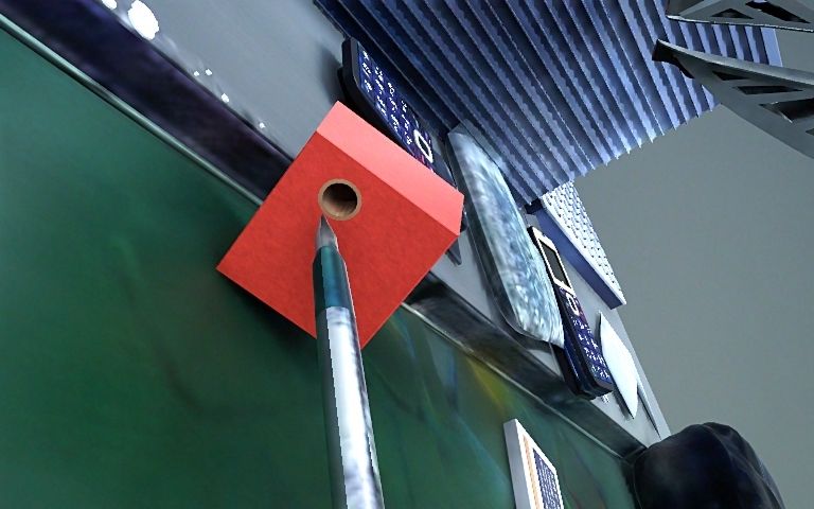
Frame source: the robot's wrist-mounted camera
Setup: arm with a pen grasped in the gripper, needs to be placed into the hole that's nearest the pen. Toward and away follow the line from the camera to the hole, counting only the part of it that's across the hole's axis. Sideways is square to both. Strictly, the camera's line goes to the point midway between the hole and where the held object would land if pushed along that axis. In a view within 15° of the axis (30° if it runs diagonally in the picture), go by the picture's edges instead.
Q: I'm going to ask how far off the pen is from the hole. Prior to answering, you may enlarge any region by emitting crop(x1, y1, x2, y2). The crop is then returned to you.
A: crop(270, 160, 380, 270)
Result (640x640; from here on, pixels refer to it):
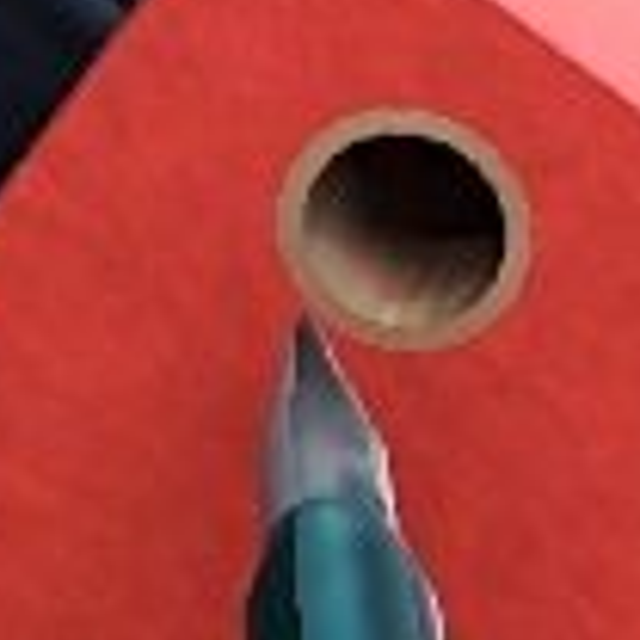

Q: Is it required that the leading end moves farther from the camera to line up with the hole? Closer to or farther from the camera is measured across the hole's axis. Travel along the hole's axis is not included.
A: No

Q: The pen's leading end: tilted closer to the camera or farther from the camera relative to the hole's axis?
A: Closer

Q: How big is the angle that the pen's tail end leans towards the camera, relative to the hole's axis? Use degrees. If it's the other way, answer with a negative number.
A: -3

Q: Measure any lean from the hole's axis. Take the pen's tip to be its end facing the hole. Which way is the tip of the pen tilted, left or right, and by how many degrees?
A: Left, 17 degrees

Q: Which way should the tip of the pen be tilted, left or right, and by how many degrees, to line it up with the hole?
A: Right, 17 degrees
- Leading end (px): (303, 319)
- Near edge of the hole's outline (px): (448, 144)
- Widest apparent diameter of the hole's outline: 209 px
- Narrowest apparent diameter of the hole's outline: 191 px
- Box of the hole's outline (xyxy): [303, 133, 506, 327]
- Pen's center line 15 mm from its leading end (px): (321, 470)
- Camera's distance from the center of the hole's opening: 27.6 cm
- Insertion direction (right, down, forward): [0.10, -0.40, 0.91]
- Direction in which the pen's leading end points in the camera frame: [-0.14, -0.56, 0.82]
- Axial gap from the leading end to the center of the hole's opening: 3.0 mm
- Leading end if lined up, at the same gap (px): (395, 250)
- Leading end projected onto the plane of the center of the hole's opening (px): (313, 299)
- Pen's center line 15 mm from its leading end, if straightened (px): (248, 423)
